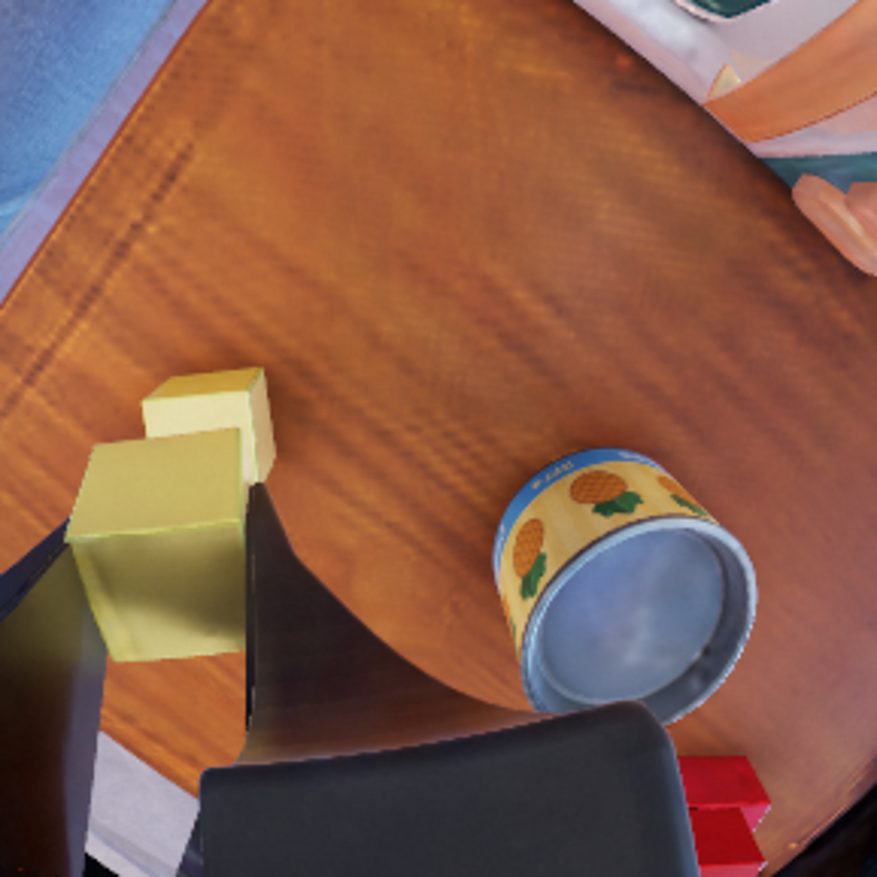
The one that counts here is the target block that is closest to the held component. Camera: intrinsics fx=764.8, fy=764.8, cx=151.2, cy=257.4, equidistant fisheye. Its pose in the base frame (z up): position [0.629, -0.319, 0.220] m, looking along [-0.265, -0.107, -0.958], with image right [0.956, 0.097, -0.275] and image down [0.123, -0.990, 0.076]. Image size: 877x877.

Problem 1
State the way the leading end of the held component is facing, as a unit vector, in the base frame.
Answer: [-0.19, 0.22, -0.95]
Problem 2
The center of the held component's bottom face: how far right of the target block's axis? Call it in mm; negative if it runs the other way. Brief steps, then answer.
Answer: Leading end at [182, 498], target block at [200, 447]
Gap along the axis ≈ 53.6 mm
Pushed straight on, it lands at [230, 422]
Its miss has a component of 29.5 px right
Scale that way ≈ 3.71 px/mm
Offset = 29.5 / 3.71 = 8.0 mm
Final answer: 8.0
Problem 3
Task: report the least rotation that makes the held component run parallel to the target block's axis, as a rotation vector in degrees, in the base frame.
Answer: [-13, -11, 0]
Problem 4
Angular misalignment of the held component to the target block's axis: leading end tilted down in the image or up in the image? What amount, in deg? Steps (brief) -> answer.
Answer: Leading end at [182, 498]
20 mm back along its center line: [175, 564]
If it were straight, that would be at [154, 539]
The difference has a component of 24.4 px down in the image
At about 5.02 px/mm, that's 24.4 / 5.02 = 4.9 mm
Its tail end leans asin(4.9 / 20) = 14° that way, so its leading end points up in the image
Final answer: Up, 14°
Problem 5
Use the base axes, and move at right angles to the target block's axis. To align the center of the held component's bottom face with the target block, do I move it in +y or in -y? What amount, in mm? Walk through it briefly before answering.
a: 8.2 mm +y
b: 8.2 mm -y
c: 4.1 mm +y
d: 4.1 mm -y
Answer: Move right ≈ -8.0 mm, along [0.99, 0.10, 0.00]
Move down in the image ≈ 7.5 mm, along [0.10, -0.99, 0.00]
y: -8.0 × 0.1 + 7.5 × -0.99 = -8.2 mm
Final answer: b
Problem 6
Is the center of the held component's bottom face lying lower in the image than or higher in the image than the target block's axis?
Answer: Higher
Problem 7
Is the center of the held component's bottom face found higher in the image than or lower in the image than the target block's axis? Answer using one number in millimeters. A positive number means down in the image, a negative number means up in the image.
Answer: -7.5
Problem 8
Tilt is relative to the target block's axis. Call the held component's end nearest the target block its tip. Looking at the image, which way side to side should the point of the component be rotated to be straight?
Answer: Right
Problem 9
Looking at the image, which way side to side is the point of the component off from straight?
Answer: Left
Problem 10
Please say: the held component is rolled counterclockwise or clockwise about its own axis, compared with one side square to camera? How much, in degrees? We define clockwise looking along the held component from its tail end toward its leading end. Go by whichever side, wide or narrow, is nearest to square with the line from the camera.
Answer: Counterclockwise, 16°
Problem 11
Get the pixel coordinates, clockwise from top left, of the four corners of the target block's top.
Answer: [139, 400], [248, 389], [262, 493], [156, 500]
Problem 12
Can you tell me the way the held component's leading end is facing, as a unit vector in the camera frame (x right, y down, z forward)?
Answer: [0.10, -0.32, 0.94]
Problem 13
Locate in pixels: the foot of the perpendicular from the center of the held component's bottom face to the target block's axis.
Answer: [143, 527]
